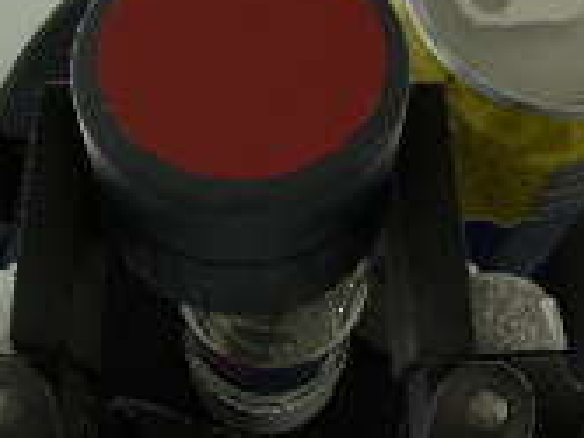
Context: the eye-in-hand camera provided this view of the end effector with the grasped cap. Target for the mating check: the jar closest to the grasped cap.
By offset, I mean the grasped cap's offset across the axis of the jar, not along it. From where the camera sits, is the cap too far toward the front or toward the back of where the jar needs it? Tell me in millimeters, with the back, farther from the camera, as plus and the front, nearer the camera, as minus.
-4.9 mm
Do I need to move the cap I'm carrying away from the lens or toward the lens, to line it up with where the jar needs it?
I need to move it away from the lens.
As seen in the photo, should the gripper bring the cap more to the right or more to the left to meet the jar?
It should bring it more to the right.
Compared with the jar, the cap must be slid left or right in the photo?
Right
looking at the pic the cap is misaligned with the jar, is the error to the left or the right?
to the left
